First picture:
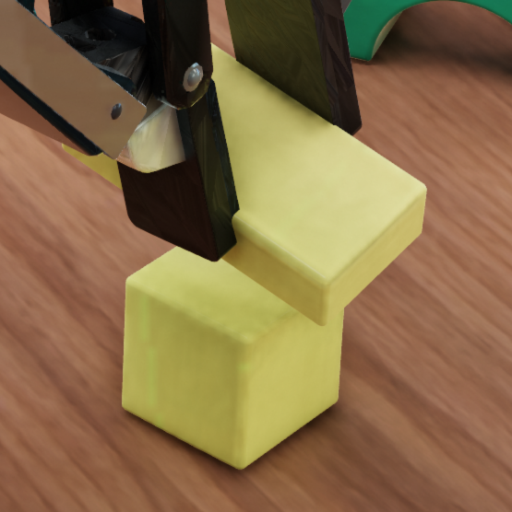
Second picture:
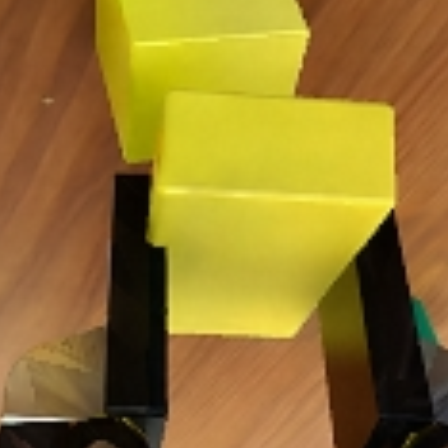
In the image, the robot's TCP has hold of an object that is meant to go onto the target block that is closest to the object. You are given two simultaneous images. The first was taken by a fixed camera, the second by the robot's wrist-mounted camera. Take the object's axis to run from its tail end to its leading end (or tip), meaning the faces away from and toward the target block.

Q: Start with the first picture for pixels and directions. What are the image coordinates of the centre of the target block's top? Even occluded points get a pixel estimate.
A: (236, 274)
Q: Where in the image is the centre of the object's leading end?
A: (240, 191)
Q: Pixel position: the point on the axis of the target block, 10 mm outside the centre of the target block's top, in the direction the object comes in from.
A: (238, 228)
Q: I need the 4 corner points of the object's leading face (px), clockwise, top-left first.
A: (58, 150), (162, 58), (424, 233), (322, 331)
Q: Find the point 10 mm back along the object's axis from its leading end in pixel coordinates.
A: (243, 156)
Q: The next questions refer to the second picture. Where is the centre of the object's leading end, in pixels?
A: (244, 190)
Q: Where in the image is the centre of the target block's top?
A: (214, 103)
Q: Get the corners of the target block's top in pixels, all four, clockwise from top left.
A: (132, 46), (316, 32), (281, 149), (122, 167)
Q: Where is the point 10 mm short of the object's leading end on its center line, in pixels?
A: (244, 251)
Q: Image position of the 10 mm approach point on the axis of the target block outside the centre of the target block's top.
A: (229, 150)
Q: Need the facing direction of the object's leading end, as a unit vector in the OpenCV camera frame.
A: [-0.01, -0.90, 0.43]
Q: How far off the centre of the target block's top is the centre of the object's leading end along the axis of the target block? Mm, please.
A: 17.9 mm
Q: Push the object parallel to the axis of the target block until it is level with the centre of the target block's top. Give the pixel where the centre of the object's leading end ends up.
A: (215, 102)
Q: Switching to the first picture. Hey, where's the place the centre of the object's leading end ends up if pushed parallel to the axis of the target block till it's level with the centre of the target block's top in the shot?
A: (236, 273)
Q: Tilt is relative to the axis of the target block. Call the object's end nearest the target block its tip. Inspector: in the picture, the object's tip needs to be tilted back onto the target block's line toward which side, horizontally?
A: Right
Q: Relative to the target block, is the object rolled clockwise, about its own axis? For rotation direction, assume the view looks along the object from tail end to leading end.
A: No
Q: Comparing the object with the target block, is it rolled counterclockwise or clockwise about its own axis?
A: Counterclockwise
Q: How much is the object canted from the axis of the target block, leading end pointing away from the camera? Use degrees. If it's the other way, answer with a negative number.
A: 17
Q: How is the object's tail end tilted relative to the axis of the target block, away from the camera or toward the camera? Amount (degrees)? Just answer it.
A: Toward, 17°
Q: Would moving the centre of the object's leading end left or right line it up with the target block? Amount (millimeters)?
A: 0.0 mm
